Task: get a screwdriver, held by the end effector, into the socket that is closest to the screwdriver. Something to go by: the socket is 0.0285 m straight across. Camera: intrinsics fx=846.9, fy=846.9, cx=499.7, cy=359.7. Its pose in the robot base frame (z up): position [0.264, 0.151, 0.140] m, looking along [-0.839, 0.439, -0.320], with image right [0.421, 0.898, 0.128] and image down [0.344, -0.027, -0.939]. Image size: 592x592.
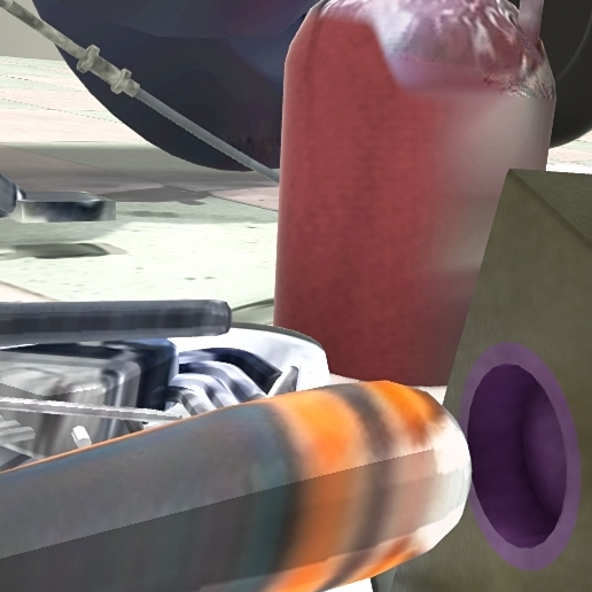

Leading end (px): (455,453)
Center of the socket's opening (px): (512,455)
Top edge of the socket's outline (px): (499,364)
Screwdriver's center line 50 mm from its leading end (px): (100,542)
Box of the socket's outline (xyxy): [467, 363, 566, 548]
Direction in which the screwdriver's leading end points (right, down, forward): [0.86, -0.17, 0.48]
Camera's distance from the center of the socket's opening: 13.2 cm
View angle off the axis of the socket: 58.6°
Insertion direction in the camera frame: [0.85, -0.06, 0.52]
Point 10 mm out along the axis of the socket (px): (455,463)
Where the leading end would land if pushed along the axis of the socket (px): (502,446)
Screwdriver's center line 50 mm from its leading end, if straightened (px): (96,501)
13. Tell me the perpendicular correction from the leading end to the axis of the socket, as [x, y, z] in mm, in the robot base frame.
[3.1, 0.3, 0.0]
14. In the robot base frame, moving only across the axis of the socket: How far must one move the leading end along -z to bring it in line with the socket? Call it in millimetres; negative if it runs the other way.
0
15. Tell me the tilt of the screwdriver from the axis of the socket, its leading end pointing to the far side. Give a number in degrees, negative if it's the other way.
-3.3
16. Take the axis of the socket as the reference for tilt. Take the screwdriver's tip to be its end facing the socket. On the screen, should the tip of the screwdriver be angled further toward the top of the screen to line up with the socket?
No
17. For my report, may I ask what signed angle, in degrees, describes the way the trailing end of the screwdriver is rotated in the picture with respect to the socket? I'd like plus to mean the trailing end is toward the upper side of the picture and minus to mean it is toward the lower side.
-6.0°
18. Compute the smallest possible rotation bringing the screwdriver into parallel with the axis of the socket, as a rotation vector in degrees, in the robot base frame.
[-7, -1, 0]
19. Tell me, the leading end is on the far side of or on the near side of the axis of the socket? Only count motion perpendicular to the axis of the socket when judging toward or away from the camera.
Far side
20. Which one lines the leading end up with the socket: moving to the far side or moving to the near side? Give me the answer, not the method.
Near side
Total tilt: 6.8°
